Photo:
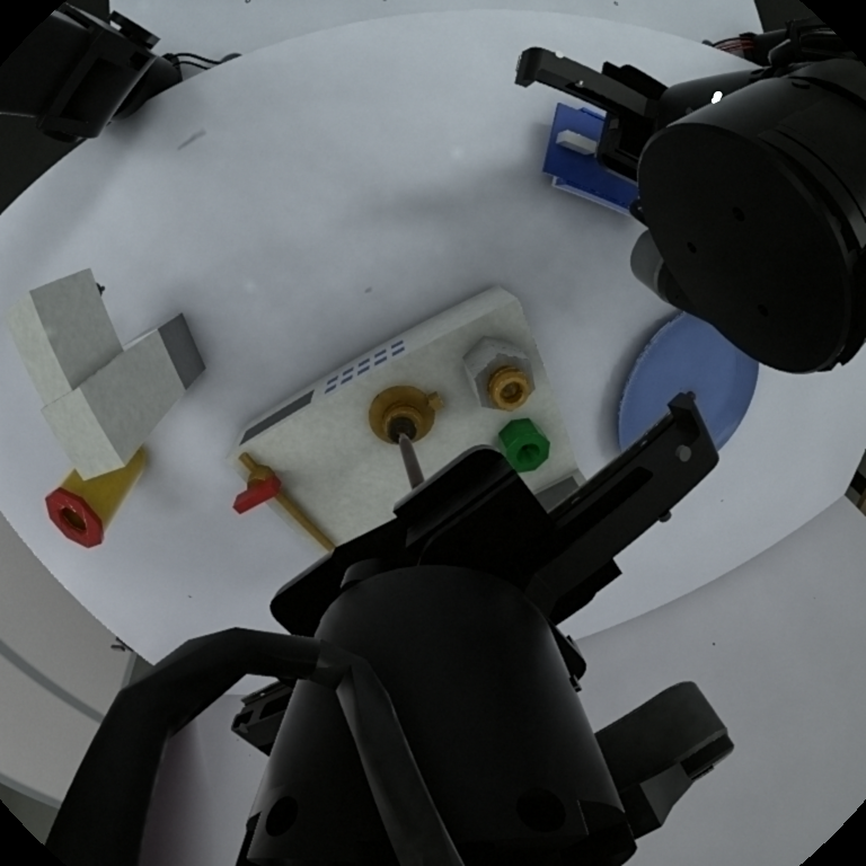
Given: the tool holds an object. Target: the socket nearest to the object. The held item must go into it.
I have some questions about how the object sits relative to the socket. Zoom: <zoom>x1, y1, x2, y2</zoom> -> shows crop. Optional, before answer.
<zoom>330, 380, 450, 500</zoom>
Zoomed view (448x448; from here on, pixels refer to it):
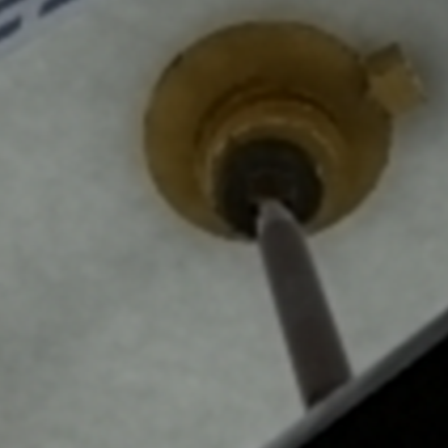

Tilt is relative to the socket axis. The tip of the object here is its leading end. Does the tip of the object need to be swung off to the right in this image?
Yes.

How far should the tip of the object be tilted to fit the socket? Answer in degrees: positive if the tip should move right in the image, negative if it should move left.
+4.7°

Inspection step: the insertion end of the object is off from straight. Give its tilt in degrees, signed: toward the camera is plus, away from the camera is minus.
-5.2°

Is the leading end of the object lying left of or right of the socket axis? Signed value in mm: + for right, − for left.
0.0
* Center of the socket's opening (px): (270, 199)
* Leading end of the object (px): (271, 209)
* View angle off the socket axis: 32.0°
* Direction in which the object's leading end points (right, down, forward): [-0.21, -0.44, 0.88]
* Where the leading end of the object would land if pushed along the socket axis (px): (270, 201)
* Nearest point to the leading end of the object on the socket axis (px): (271, 207)
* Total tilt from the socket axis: 7.0°
